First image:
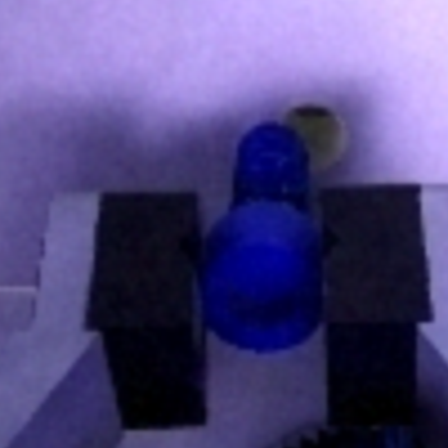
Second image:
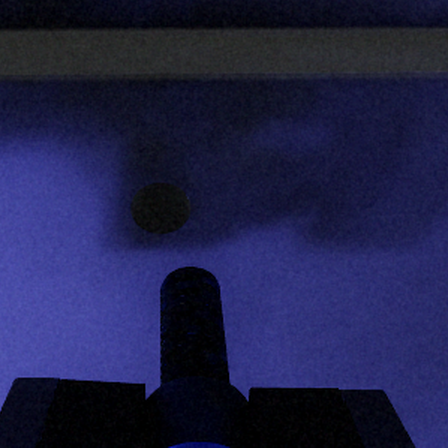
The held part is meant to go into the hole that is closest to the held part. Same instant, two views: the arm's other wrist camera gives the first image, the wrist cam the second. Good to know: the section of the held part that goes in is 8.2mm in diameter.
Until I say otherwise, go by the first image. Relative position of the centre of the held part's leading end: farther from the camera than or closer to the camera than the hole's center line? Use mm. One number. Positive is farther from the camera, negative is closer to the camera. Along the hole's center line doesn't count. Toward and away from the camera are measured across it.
-4.0
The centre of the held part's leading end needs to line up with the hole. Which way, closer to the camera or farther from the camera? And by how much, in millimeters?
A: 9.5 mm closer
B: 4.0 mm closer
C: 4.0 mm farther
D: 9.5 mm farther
C
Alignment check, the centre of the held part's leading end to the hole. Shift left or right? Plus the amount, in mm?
Right, 4.3 mm
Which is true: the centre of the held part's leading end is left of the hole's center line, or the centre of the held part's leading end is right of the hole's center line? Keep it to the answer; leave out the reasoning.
Left
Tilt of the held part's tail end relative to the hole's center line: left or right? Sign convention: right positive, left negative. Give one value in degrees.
1
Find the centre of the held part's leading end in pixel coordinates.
(272, 153)
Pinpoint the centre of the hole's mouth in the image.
(310, 138)
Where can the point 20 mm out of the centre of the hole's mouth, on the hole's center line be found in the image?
(305, 226)
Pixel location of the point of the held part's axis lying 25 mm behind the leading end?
(265, 278)
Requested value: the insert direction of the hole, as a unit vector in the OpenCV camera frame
[0.07, -0.39, 0.92]
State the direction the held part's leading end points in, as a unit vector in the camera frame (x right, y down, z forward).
[0.05, -0.39, 0.92]
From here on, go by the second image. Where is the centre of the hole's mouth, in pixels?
(160, 209)
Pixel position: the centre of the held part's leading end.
(190, 287)
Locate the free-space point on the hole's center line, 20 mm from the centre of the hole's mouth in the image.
(162, 308)
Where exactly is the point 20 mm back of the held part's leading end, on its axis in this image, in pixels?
(195, 417)
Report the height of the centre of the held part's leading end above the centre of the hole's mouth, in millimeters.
11.5 mm
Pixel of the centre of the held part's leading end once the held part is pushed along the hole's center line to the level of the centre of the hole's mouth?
(186, 233)
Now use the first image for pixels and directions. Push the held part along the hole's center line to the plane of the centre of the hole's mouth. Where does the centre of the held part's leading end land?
(277, 107)
